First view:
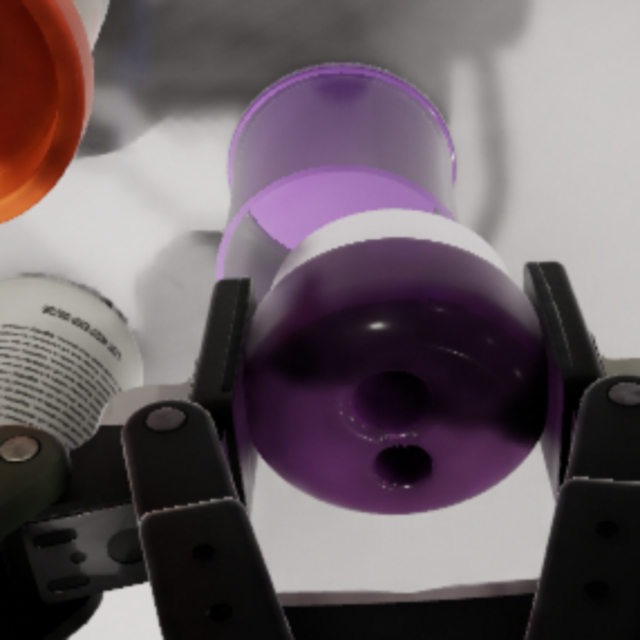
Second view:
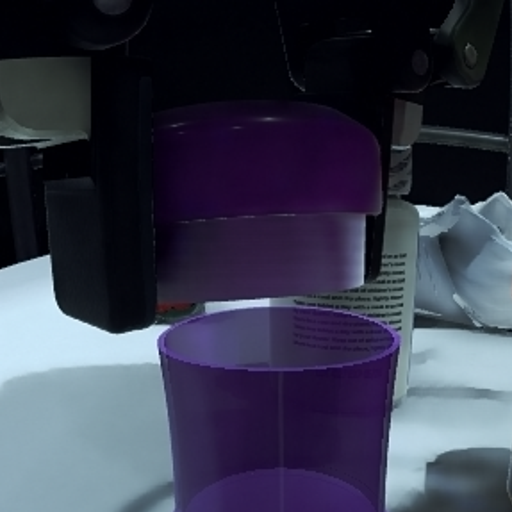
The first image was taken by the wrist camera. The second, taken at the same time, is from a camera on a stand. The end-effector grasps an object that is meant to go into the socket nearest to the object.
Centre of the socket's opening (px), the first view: [343, 278]
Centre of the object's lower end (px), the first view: [392, 311]
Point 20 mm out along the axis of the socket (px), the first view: [345, 347]
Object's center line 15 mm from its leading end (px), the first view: [395, 372]
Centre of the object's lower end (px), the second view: [242, 283]
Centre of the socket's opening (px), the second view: [278, 332]
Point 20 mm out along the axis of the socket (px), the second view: [277, 223]
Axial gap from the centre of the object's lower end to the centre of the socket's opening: 10 mm
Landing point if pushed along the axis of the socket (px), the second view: [244, 340]
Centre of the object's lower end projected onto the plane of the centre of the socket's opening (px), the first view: [389, 278]
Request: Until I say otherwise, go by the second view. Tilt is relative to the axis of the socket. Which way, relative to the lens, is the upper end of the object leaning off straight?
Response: Away from the lens
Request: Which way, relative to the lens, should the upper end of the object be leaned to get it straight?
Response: Toward the lens
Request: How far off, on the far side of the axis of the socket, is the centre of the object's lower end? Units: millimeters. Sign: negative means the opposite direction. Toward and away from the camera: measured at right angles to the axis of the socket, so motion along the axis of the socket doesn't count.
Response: -5
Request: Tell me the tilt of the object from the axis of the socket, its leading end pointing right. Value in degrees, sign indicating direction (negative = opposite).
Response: +2
